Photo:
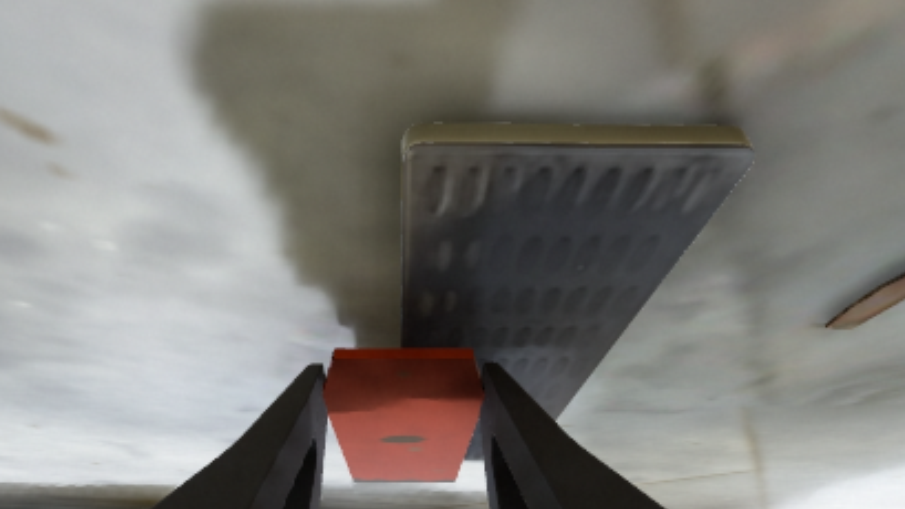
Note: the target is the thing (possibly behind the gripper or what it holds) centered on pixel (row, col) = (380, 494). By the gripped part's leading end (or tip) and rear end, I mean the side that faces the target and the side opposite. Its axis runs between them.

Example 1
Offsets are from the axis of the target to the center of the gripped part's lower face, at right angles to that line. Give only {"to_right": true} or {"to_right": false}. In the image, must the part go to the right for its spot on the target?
{"to_right": true}
